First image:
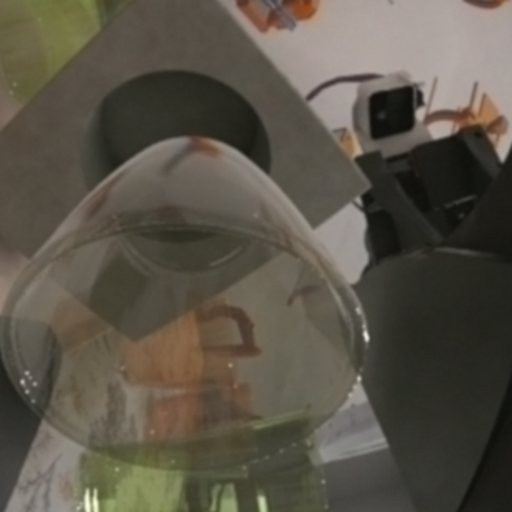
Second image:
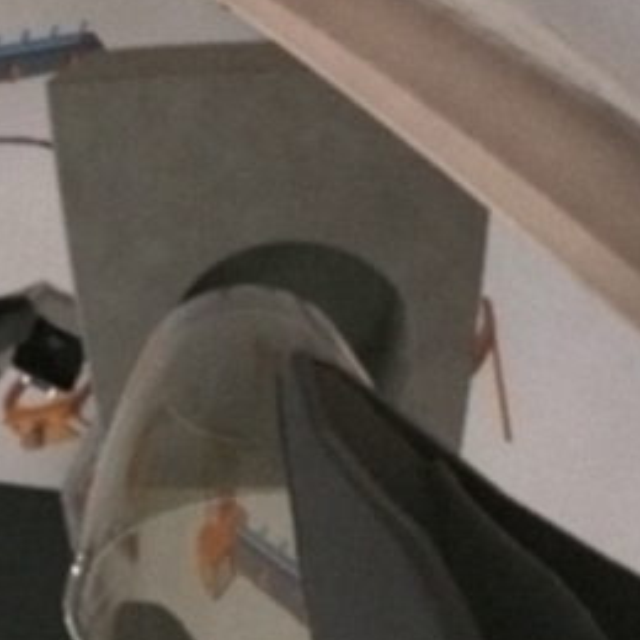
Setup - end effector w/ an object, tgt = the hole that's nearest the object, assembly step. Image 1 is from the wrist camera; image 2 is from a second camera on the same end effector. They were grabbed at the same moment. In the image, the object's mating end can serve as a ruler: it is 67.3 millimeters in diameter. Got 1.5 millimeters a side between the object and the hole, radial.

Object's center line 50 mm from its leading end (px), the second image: (254, 511)
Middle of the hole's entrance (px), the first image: (174, 164)

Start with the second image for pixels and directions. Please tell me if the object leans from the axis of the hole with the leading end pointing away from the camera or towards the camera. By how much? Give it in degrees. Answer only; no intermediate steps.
Towards, 3°

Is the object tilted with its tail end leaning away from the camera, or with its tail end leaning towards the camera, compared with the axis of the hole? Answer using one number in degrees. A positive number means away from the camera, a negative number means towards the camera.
3
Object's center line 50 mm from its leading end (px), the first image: (186, 296)

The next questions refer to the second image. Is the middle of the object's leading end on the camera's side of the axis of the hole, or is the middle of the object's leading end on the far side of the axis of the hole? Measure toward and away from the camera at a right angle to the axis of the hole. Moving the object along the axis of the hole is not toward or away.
Camera's side

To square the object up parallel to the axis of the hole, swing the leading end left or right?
Right

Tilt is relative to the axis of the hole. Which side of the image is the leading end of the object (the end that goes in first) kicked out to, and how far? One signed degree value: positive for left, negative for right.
4°
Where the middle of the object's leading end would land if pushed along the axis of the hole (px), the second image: (246, 347)
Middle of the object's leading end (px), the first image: (190, 210)
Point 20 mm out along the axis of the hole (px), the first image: (171, 191)
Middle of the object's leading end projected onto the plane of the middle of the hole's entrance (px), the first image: (191, 191)
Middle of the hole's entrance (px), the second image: (291, 356)
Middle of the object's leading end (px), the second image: (244, 373)

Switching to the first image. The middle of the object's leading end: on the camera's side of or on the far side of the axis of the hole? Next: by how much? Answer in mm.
Far side, 11.0 mm
